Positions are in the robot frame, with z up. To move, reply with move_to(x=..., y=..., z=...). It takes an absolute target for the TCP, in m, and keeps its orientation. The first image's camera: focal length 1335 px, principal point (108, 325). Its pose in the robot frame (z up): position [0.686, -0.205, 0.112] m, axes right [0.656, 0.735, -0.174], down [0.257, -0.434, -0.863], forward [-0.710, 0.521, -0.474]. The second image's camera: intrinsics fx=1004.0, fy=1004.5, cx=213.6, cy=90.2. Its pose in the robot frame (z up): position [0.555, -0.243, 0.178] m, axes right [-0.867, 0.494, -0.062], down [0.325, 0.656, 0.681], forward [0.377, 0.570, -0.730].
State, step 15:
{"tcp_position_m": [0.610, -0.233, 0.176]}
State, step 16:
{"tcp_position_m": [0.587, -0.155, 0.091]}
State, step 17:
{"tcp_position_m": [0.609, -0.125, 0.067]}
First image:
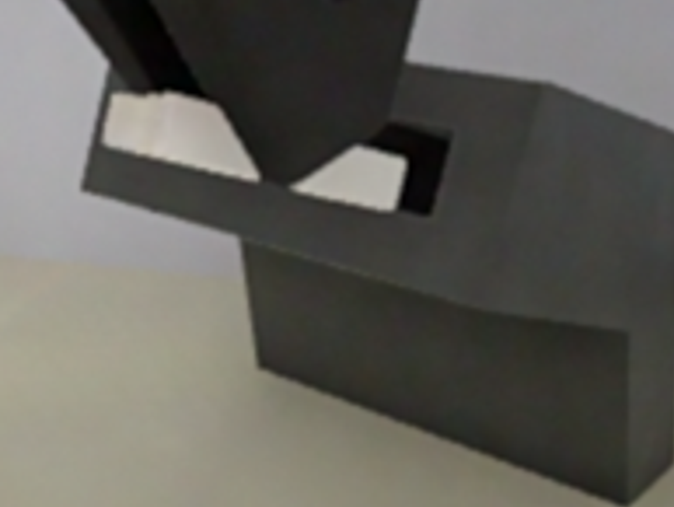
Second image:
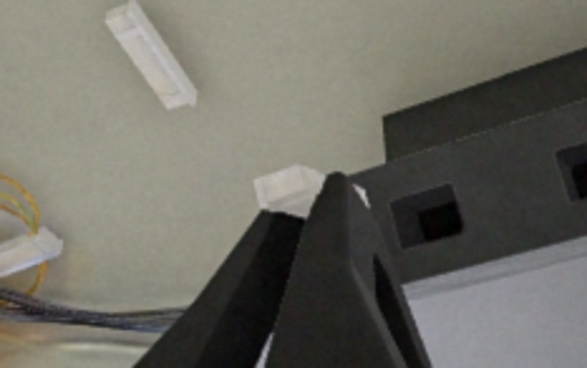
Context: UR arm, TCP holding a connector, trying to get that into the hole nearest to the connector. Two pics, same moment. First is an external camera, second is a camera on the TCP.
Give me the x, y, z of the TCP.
[0.609, -0.125, 0.067]

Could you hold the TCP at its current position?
move_to(x=0.609, y=-0.125, z=0.067)

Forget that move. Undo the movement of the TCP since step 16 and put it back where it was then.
move_to(x=0.587, y=-0.155, z=0.091)
